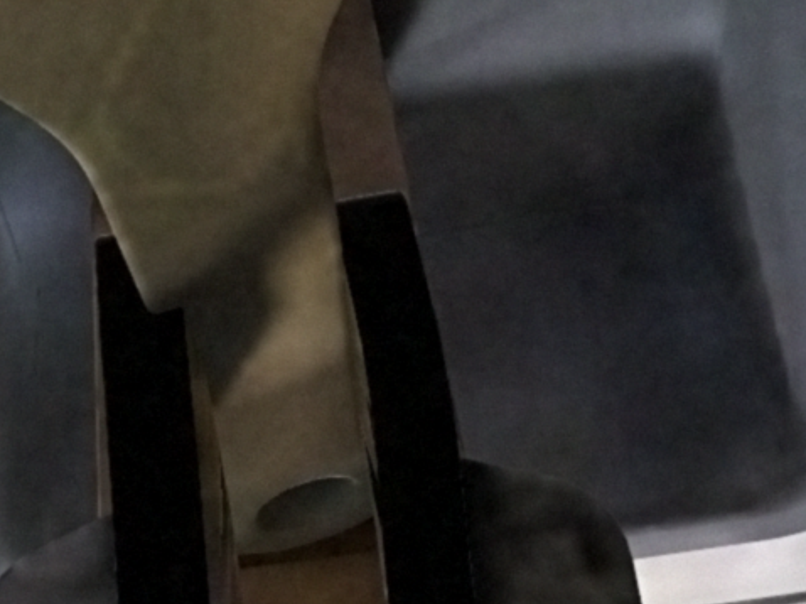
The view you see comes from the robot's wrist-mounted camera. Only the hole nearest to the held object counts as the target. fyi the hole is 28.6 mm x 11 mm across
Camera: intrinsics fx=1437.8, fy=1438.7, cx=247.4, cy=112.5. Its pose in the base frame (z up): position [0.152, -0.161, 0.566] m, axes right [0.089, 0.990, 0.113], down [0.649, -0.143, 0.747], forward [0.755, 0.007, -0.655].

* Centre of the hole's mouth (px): [282, 522]
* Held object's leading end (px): [308, 505]
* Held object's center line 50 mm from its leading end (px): [263, 337]
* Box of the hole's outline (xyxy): [171, 470, 397, 576]
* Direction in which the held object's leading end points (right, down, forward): [0.12, 0.56, 0.82]
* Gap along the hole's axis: 4.0 mm
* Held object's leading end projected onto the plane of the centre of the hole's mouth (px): [310, 519]
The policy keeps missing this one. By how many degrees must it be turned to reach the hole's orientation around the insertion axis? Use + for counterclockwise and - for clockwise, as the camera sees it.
-10.5°
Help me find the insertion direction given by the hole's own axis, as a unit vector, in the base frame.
[1.00, 0.00, 0.00]
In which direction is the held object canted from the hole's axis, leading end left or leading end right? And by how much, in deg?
Right, 2.8 deg
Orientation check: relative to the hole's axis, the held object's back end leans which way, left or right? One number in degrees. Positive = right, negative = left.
-2.8
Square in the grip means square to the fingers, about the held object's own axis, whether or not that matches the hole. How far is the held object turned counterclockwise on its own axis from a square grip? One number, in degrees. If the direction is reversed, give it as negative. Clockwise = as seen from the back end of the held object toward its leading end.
+9.9
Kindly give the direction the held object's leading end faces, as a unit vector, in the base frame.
[0.99, 0.05, -0.11]
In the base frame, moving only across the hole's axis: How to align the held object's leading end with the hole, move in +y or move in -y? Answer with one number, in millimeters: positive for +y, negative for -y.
-3.6
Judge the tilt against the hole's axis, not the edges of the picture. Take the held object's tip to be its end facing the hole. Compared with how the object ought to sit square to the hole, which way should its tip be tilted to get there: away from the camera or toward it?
Toward it
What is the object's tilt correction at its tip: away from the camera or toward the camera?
The tip needs 6.1° toward the camera.
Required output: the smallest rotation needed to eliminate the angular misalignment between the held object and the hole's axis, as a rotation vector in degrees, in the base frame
[0, -6, -3]
